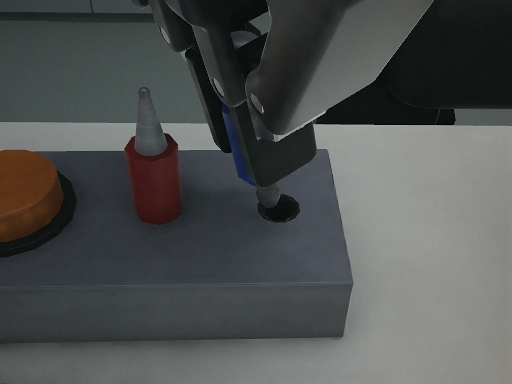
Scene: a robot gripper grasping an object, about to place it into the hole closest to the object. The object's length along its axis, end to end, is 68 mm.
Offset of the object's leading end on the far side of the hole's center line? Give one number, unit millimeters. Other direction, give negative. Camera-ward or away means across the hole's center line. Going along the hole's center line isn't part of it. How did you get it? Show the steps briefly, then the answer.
Lower end at x=270, y=202, hole at x=278, y=207
Gap along the axis ≈ 6.7 mm
Pushed straight in, it lands at x=269, y=217
Its miss has a component of 9.6 px towards the camera
Scale that way ≈ 1.95 px/mm
Offset = 9.6 / 1.95 = 4.9 mm
So: -4.9
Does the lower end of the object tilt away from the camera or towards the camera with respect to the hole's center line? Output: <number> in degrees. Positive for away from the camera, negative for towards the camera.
7
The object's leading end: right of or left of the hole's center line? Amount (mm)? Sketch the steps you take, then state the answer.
Lower end at x=270, y=202, hole at x=278, y=207
Gap along the axis ≈ 6.7 mm
Pushed straight in, it lands at x=269, y=217
Its miss has a component of 8.6 px left
Scale that way ≈ 2.83 px/mm
Offset = 8.6 / 2.83 = 3.0 mm
So: left, 3.0 mm
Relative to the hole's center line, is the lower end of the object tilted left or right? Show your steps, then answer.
Lower end at x=270, y=202
50 mm back along its center line: x=247, y=88
If it were straight, that would be at x=275, y=75
The difference has a component of 26.9 px left
At about 3.52 px/mm, that's 26.9 / 3.52 = 7.6 mm
Its back end leans asin(7.6 / 50) = 9° that way, so its lower end points right
So: right
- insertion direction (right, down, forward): [-0.01, 0.75, 0.67]
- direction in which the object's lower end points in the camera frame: [0.15, 0.65, 0.74]
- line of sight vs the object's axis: 41°
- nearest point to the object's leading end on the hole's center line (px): x=279, y=193
